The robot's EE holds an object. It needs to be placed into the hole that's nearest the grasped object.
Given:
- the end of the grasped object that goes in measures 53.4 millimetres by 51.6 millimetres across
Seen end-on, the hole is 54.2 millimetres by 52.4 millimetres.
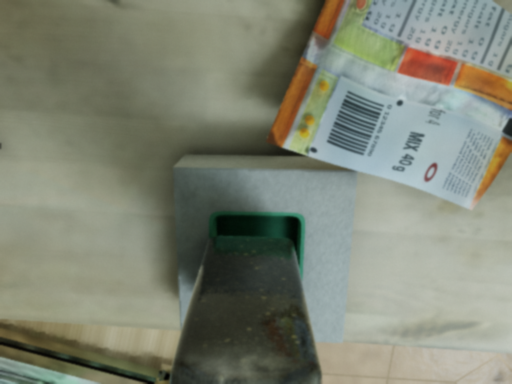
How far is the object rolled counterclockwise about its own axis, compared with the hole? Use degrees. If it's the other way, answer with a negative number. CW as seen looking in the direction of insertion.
-1
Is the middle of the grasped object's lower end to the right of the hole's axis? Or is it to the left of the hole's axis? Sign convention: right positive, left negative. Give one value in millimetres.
-3
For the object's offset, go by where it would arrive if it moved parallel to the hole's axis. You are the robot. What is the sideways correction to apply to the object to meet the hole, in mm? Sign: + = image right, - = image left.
+3 mm
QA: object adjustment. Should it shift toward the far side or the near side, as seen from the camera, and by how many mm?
Near side, 12 mm
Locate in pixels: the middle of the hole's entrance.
(256, 255)
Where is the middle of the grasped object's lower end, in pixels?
(250, 272)
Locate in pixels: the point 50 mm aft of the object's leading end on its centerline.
(248, 319)
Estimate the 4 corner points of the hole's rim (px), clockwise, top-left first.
(212, 214), (301, 216), (298, 293), (213, 291)
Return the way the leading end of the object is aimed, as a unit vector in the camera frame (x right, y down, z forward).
[0.00, -0.28, 0.96]
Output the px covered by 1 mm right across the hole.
1.6
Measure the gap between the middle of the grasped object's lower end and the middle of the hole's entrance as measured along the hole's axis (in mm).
1 mm
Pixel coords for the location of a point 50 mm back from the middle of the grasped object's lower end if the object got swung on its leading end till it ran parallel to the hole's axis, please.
(246, 319)
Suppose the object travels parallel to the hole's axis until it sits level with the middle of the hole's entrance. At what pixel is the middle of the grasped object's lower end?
(250, 272)
